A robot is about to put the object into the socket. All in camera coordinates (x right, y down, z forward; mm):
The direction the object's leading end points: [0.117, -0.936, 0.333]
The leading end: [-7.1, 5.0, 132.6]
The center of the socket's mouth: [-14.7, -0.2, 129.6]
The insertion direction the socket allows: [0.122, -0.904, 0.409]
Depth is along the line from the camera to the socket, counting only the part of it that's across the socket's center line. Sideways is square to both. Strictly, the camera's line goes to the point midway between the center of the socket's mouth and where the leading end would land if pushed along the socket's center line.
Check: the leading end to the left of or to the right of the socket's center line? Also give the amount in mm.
right, 8.6 mm
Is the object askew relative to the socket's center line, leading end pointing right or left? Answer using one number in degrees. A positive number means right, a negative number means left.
-1
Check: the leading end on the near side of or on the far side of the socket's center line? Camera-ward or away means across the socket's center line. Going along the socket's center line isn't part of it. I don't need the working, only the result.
far side
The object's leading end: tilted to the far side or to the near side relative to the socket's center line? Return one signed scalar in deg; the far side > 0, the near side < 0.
-5
